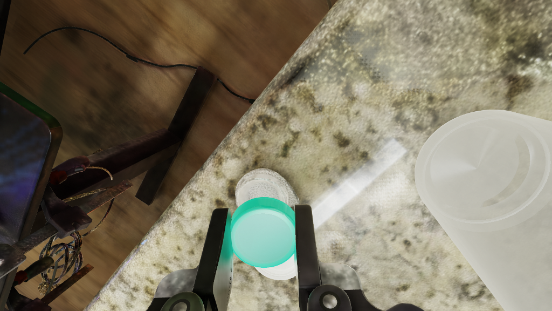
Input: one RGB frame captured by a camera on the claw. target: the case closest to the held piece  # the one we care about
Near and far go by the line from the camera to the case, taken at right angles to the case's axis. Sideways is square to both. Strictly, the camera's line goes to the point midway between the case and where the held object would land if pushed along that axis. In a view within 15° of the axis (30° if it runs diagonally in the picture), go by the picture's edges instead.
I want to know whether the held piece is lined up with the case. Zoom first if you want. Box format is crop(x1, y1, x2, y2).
crop(210, 130, 360, 280)
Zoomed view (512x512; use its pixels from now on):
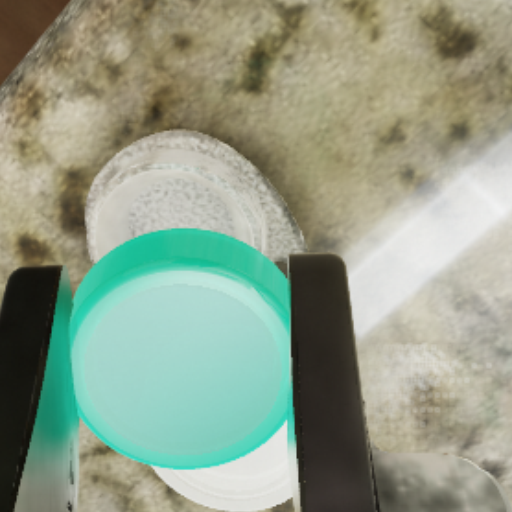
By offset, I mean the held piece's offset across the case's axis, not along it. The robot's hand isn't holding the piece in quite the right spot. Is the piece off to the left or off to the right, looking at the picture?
It's off to the right.
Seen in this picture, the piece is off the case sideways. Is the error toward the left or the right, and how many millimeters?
Toward the right, 6.6 mm
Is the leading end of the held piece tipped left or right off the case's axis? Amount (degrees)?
8° left
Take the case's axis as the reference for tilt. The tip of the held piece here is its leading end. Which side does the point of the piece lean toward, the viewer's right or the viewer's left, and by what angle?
The viewer's left, 8°
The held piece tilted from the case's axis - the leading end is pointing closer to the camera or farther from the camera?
Farther
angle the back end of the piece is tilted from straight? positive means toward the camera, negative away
+4°
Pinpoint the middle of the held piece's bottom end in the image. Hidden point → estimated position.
(186, 334)
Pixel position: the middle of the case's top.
(173, 245)
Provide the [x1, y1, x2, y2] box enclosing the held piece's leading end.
[68, 227, 304, 433]
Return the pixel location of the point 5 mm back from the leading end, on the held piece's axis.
(184, 355)
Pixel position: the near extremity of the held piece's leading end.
(228, 234)
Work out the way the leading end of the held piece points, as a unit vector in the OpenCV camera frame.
[0.01, -0.30, 0.96]
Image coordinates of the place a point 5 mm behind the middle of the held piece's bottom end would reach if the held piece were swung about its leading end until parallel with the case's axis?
(178, 355)
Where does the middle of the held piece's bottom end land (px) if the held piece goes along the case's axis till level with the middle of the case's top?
(216, 254)
